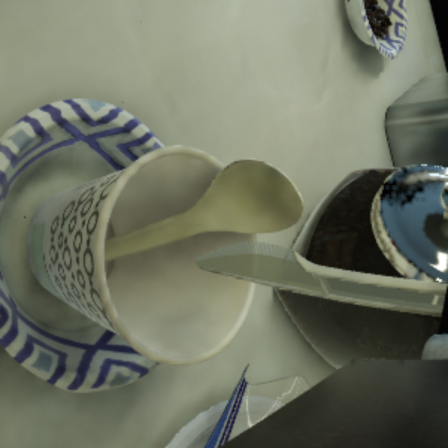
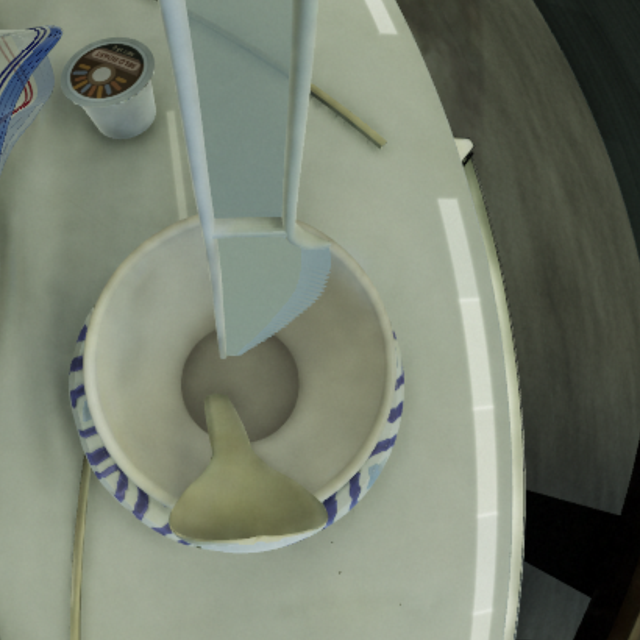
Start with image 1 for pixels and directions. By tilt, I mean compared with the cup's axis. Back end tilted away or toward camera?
toward
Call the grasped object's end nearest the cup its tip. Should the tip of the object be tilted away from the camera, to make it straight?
No
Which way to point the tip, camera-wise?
Toward the camera.
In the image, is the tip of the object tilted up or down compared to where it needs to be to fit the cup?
up
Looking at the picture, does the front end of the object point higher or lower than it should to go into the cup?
higher
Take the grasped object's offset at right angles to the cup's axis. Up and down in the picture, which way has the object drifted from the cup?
Down
